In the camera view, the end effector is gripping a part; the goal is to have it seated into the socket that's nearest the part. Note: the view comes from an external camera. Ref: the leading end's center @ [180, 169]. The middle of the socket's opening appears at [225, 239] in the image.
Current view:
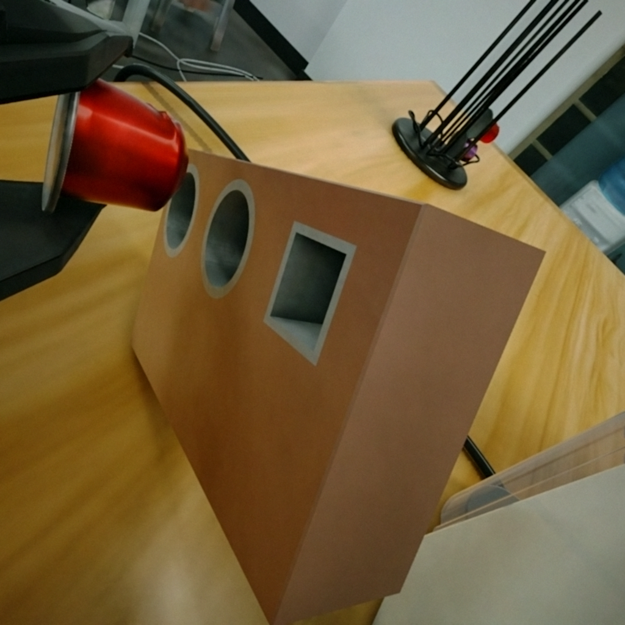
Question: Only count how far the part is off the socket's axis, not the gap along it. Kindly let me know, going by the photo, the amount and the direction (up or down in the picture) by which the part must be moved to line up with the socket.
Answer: Down, 14.4 mm

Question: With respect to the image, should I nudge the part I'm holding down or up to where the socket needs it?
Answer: down

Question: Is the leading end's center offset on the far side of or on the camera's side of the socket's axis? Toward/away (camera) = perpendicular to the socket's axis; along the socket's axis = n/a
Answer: Camera's side
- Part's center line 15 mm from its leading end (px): [118, 150]
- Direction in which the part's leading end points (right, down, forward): [0.81, 0.13, 0.57]
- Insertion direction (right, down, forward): [0.81, 0.14, 0.57]
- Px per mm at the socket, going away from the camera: 1.4
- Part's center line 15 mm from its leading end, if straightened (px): [118, 149]
